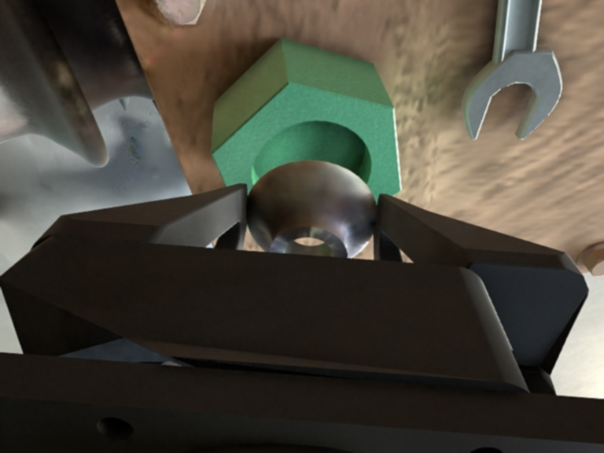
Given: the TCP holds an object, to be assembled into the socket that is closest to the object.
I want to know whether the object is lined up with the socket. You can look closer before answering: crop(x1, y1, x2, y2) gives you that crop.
crop(130, 20, 410, 300)
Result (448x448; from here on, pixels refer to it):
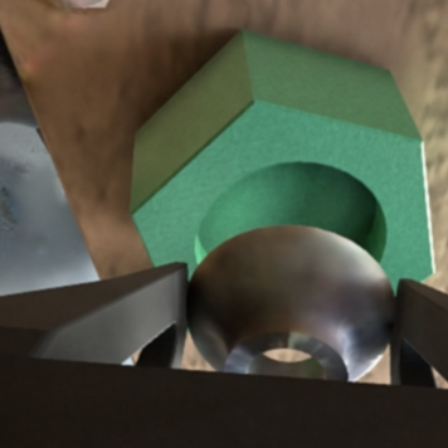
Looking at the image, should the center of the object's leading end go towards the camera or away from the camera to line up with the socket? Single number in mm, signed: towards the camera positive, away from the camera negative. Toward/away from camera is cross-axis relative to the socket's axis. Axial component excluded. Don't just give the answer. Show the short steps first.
Leading end at [290, 304], socket at [291, 246]
Gap along the axis ≈ 23.7 mm
Pushed straight in, it lands at [278, 236]
Its miss has a component of 12.4 px towards the camera
Scale that way ≈ 3.46 px/mm
Offset = 12.4 / 3.46 = 3.6 mm
Answer: -3.6
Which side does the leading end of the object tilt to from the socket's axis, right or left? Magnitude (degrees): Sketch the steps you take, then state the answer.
Leading end at [290, 304]
10 mm back along its center line: [288, 338]
If it were straight, that would be at [296, 338]
The difference has a component of 8.0 px left
At about 5.08 px/mm, that's 8.0 / 5.08 = 1.6 mm
Its back end leans asin(1.6 / 10) = 9° that way, so its leading end points right
Answer: right, 9 degrees
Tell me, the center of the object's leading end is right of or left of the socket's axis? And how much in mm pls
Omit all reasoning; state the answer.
left, 2.5 mm
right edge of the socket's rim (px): [387, 228]
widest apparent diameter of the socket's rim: 193 px
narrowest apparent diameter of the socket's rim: 153 px
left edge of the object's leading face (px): [191, 312]
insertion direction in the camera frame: [-0.10, -0.69, 0.72]
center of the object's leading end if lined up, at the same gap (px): [304, 314]
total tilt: 9 degrees
